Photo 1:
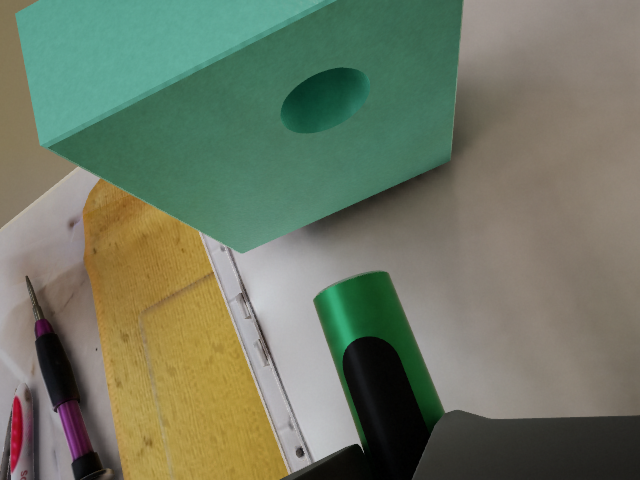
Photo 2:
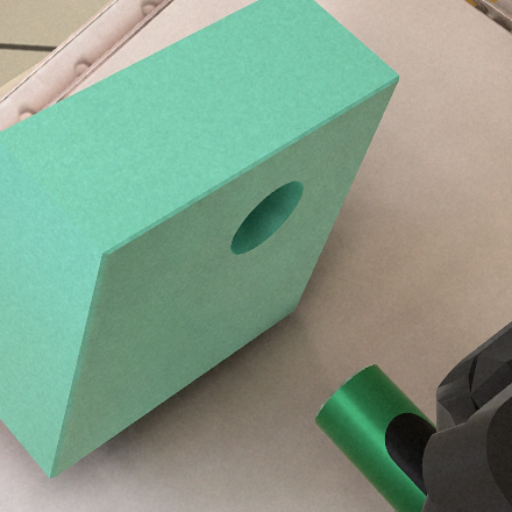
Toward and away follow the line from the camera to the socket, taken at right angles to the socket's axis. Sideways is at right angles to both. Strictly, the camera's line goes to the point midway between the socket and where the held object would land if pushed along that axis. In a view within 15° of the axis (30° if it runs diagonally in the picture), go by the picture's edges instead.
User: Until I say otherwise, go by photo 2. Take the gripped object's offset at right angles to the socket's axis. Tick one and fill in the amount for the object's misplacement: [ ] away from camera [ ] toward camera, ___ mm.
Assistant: Away from camera, 1.3 mm
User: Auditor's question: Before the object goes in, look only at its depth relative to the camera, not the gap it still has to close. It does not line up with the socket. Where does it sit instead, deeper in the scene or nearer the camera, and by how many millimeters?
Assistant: Deeper in the scene, 1.3 mm
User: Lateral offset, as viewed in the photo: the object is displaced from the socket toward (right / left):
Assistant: Left
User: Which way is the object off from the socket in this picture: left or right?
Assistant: left
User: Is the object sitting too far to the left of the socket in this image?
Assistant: Yes
